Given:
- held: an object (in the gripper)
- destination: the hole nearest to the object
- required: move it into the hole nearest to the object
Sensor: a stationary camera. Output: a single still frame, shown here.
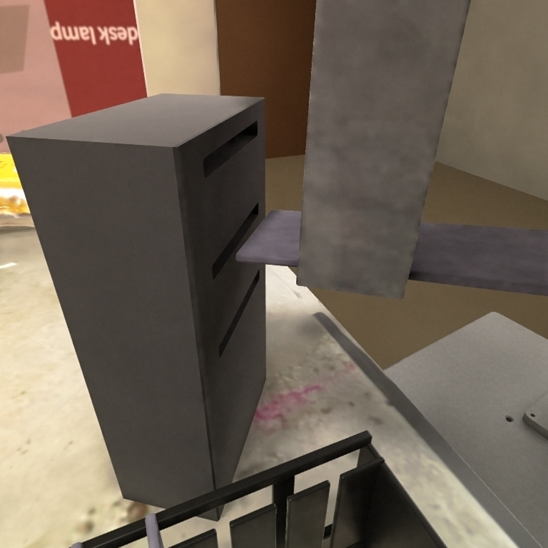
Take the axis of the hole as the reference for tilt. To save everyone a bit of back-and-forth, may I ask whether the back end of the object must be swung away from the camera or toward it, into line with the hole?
Toward
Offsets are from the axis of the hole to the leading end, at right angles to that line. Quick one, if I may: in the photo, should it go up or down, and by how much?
Down, 1.9 mm
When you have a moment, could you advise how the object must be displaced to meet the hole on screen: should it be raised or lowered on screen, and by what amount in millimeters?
Lowered, 1.9 mm
